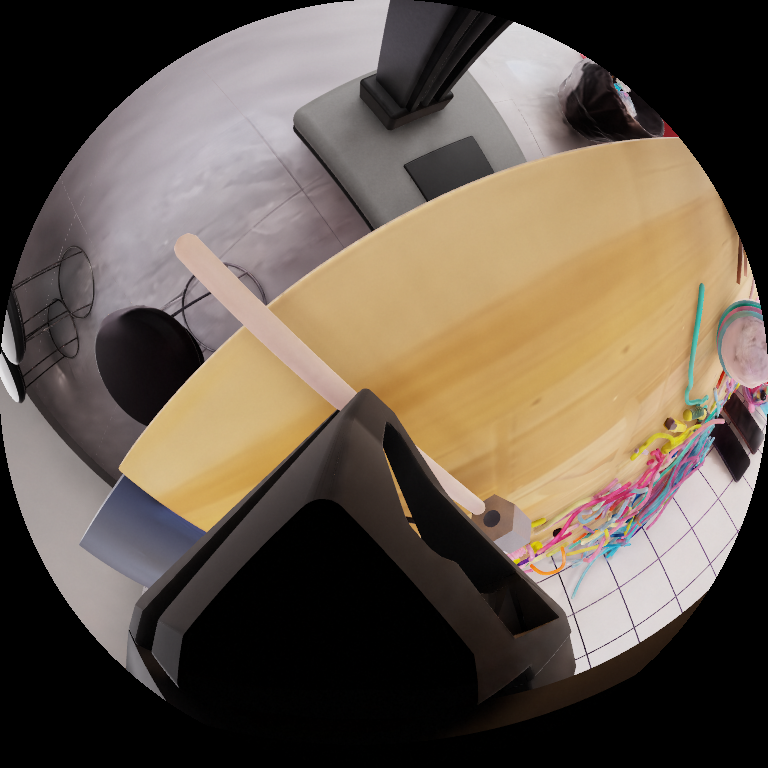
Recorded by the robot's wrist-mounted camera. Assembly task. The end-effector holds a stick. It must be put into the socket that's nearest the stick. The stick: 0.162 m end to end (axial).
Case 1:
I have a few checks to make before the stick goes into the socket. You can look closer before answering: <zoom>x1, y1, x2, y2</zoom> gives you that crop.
<zoom>430, 460, 530, 560</zoom>
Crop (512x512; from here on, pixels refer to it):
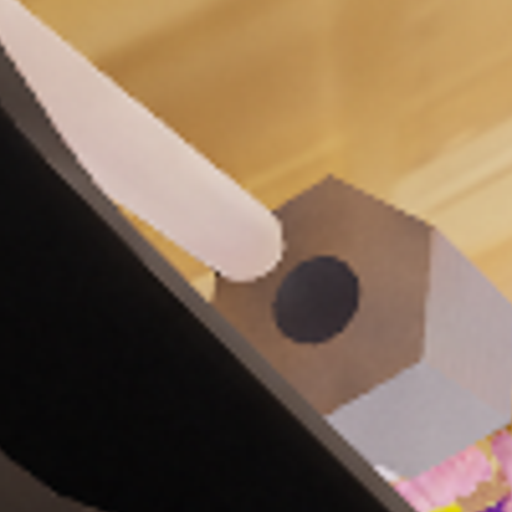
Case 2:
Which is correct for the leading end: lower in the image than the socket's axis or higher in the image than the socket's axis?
Higher
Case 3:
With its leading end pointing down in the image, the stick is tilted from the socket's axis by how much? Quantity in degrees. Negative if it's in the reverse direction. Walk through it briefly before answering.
Leading end at (259, 253)
30 mm back along its center line: (120, 144)
If it were straight, that would be at (124, 157)
The difference has a component of 13.8 px up in the image
At about 10.16 px/mm, that's 13.8 / 10.16 = 1.4 mm
Its rear end leans asin(1.4 / 30) = 3° that way, so its leading end points down in the image
So: 3
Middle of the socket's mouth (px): (316, 300)
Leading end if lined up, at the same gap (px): (303, 291)
